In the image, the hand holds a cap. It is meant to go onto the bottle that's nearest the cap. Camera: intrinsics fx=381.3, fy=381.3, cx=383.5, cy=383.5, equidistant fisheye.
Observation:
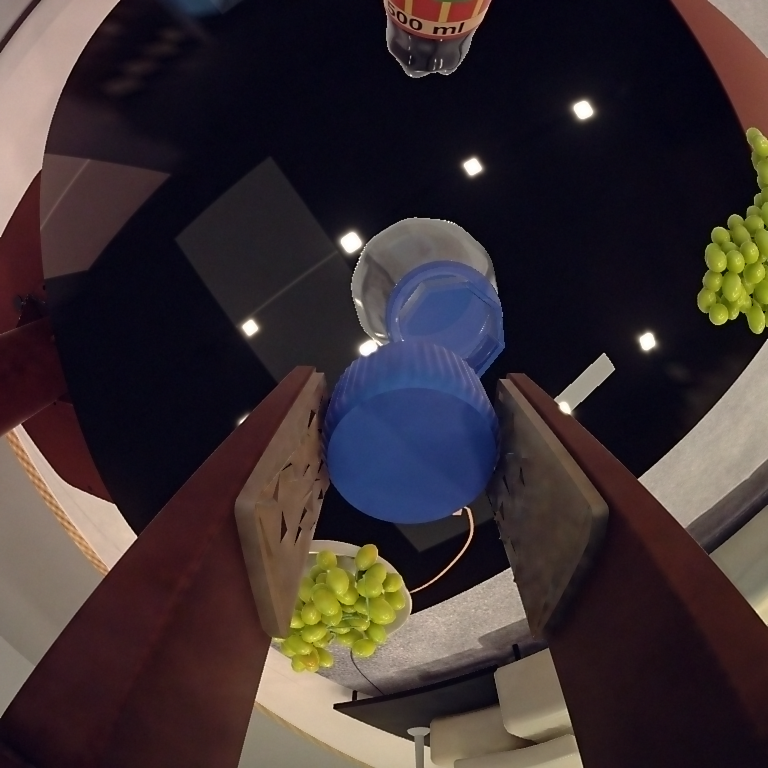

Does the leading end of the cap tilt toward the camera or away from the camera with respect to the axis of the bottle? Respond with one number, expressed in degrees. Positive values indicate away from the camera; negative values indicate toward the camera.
-4
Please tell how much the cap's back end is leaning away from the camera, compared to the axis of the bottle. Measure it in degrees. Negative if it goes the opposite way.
+4
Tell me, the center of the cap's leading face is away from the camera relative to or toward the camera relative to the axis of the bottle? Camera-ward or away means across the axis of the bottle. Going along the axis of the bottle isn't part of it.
away
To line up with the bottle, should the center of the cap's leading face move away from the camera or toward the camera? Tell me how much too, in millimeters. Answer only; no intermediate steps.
toward, 7.8 mm
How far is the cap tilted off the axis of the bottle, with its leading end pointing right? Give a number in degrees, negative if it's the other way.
+1
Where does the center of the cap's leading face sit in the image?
x=408, y=414
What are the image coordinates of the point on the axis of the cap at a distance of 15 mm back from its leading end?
x=412, y=460
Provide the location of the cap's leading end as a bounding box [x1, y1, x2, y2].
[330, 340, 485, 475]
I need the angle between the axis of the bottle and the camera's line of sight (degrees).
17 degrees
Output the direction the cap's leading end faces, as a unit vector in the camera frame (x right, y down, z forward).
[0.02, -0.43, 0.90]
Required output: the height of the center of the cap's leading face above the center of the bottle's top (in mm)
17.0 mm
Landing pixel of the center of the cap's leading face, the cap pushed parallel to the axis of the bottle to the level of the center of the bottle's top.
x=405, y=382
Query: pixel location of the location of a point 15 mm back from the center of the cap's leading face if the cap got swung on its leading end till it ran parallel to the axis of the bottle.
x=412, y=455
